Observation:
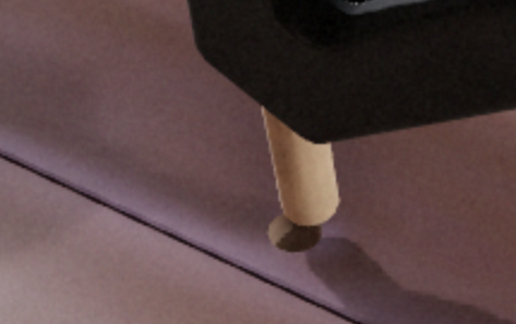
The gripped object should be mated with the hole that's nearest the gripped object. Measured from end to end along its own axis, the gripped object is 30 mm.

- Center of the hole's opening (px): [295, 231]
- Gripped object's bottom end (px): [310, 208]
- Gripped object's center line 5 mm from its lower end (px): [304, 172]
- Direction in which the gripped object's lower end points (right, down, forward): [0.18, 0.69, 0.70]
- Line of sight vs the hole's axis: 41.1°
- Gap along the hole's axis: 4 mm
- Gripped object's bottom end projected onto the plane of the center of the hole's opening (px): [311, 236]
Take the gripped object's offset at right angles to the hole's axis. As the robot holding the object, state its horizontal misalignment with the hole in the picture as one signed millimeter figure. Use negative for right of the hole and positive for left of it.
-2 mm
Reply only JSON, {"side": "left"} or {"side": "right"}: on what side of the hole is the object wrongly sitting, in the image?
{"side": "right"}
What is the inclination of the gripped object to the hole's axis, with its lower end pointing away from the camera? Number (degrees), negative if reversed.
-2.6
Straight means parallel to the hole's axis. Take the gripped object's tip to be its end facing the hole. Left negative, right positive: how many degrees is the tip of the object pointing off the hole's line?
5.9°
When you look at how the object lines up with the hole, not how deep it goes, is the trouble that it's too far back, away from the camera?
No
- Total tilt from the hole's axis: 6.4°
